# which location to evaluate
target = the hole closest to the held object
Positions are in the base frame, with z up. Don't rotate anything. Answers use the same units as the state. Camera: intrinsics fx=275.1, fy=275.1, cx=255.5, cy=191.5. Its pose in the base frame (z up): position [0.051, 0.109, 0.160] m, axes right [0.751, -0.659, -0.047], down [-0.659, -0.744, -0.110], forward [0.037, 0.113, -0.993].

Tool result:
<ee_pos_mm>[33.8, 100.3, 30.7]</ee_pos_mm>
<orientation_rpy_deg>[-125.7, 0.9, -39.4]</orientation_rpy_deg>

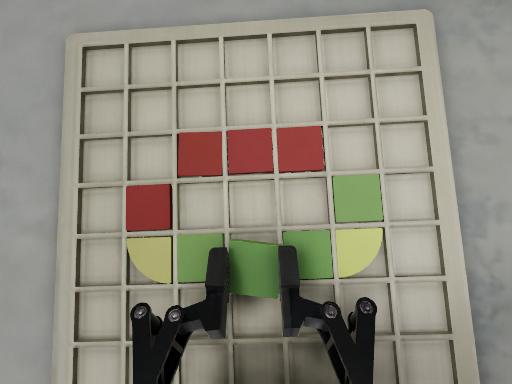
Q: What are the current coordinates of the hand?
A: [33.8, 100.3, 30.7]

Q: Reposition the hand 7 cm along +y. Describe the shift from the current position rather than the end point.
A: [0.0, 70.0, 0.0]

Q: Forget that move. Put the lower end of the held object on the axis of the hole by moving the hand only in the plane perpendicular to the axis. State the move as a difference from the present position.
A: [1.1, 2.8, 0.0]
